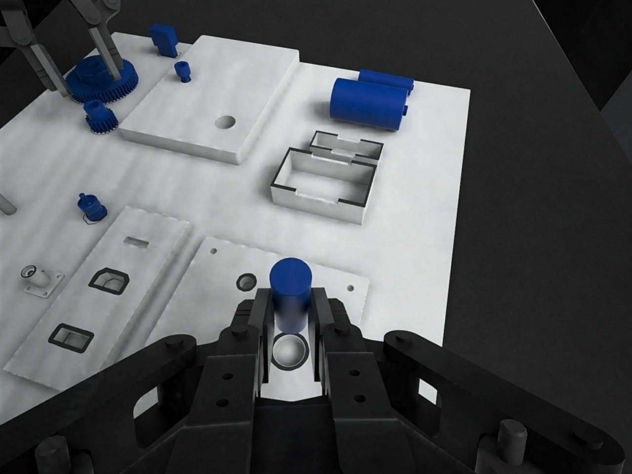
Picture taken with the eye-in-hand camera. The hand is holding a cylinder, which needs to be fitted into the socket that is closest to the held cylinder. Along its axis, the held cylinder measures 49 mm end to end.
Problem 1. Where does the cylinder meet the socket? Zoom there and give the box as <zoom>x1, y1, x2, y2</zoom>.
<zoom>230, 250, 380, 400</zoom>
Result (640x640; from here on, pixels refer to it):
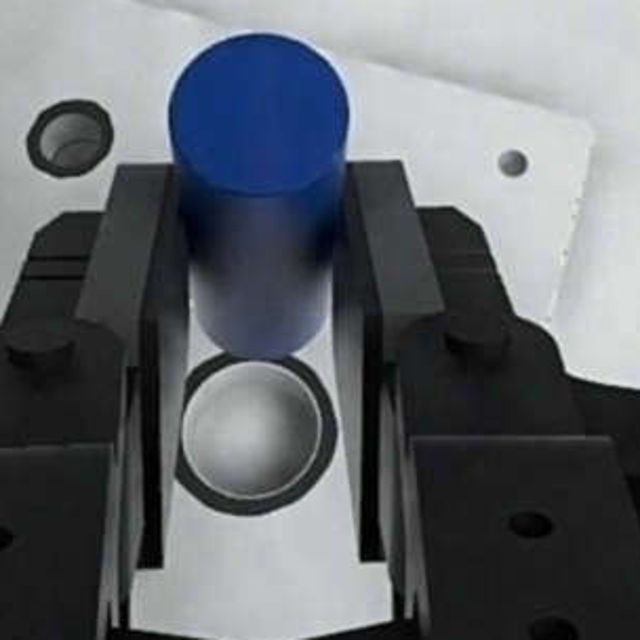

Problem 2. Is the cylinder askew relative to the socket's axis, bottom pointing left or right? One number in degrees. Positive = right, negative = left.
-3

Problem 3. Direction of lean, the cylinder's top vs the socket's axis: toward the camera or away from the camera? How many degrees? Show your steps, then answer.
If it were straight, the cylinder would be seen about 22° from end-on
It's seen about 19° from end-on
Its top leans 22 - 19 = 3° toward the camera, so its bottom points away from the camera
=> 3 degrees toward

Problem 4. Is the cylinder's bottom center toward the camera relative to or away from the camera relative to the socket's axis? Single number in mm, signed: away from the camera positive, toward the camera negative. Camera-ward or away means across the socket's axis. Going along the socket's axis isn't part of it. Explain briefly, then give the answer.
Bottom at (261, 293), socket at (251, 428)
Gap along the axis ≈ 27.0 mm
Pushed straight in, it lands at (275, 371)
Its miss has a component of 50.5 px away from the camera
Scale that way ≈ 7.68 px/mm
Offset = 50.5 / 7.68 = 6.6 mm
=> 6.6

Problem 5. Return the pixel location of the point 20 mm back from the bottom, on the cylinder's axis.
(260, 230)

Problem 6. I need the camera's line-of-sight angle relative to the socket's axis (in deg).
17

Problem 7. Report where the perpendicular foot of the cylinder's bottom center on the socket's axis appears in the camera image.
(234, 356)

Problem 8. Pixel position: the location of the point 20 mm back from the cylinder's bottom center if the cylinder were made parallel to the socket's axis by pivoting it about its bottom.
(249, 221)
